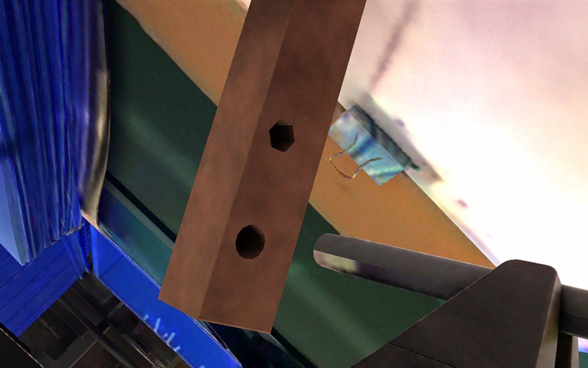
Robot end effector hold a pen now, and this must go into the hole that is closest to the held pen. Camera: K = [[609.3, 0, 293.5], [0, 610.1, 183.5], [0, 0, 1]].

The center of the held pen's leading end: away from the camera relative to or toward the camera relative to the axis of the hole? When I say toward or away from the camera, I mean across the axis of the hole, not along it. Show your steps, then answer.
Leading end at (322, 249), hole at (250, 242)
Gap along the axis ≈ 32.4 mm
Pushed straight in, it lands at (260, 233)
Its miss has a component of 7.9 px away from the camera
Scale that way ≈ 2.51 px/mm
Offset = 7.9 / 2.51 = 3.1 mm
So: Away
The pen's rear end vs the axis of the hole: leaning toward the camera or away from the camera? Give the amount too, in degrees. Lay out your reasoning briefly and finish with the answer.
If it were straight, the pen would be seen about 41° from end-on
It's seen about 44° from end-on
Its rear end leans 44 - 41 = 3° away from the camera, so its leading end points toward the camera
So: Away, 3°
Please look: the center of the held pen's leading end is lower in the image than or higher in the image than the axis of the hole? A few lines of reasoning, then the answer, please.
Leading end at (322, 249), hole at (250, 242)
Gap along the axis ≈ 32.4 mm
Pushed straight in, it lands at (260, 233)
Its miss has a component of 10.9 px up in the image
Scale that way ≈ 3.05 px/mm
Offset = 10.9 / 3.05 = 3.6 mm
So: Higher
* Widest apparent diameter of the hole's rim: 36 px
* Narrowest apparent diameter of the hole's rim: 29 px
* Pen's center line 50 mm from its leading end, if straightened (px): (464, 284)
